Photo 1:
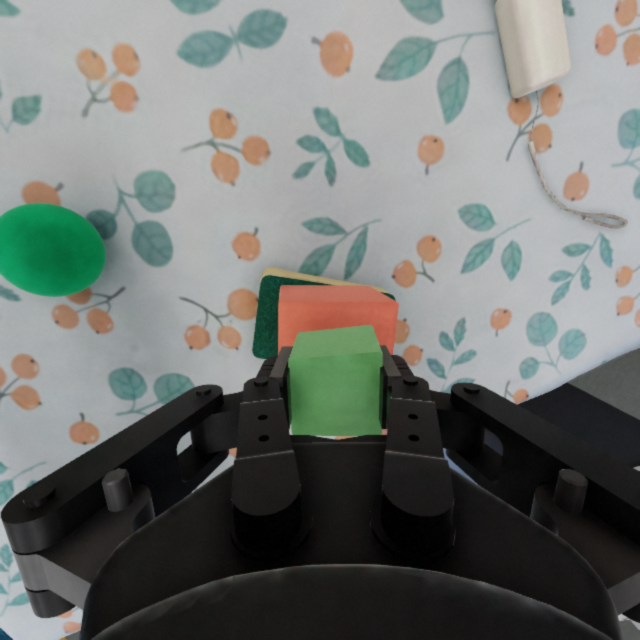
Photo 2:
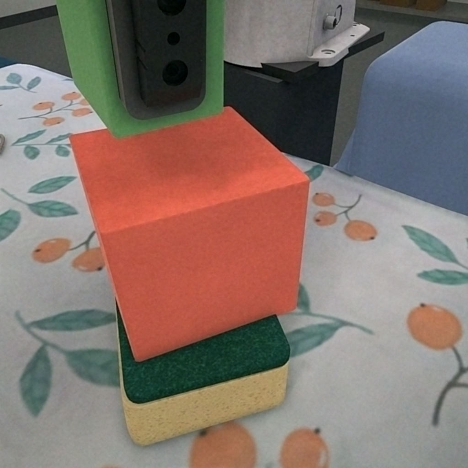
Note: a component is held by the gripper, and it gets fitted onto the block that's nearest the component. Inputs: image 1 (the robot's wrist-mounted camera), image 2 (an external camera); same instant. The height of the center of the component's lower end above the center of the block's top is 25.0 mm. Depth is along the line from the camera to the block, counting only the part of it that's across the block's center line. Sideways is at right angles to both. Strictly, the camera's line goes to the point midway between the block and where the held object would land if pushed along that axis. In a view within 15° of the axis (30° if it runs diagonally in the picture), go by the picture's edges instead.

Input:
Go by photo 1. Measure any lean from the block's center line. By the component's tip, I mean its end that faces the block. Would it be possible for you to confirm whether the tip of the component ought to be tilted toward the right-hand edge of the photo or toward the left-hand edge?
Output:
It ought to be tilted toward the left-hand edge.

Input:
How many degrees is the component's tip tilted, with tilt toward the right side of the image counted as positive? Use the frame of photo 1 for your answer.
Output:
6°

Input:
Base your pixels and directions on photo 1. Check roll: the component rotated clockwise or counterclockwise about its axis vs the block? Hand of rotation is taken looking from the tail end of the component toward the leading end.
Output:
Counterclockwise

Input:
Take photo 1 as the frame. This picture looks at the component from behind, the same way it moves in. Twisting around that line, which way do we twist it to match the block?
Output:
Clockwise.

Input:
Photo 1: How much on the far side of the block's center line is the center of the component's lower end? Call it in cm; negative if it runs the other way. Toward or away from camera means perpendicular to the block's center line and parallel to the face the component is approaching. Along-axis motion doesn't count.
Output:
-1.08

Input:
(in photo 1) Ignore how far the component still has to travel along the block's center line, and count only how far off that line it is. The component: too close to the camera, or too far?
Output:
Too close

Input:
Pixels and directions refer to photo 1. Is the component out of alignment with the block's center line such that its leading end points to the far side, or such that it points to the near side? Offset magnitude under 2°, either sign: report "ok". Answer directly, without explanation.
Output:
Far side
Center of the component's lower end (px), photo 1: [335, 360]
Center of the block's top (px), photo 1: [336, 360]
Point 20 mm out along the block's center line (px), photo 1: [342, 374]
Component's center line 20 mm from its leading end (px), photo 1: [336, 376]
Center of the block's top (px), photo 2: [178, 154]
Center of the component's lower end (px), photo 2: [147, 98]
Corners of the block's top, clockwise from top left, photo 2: [67, 134], [231, 102], [312, 179], [96, 235]
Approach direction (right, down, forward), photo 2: [0.02, 0.77, 0.64]
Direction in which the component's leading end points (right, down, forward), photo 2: [-0.02, 0.69, 0.72]
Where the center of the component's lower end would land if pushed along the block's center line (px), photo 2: [157, 166]
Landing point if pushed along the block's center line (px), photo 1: [328, 345]

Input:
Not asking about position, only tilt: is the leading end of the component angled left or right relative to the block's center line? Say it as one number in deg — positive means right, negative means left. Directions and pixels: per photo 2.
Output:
-1

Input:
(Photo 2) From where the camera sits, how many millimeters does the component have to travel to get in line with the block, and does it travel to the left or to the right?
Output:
8.2 mm, to the right

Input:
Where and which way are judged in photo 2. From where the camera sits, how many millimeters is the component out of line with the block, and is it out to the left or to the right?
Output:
8.2 mm, to the left
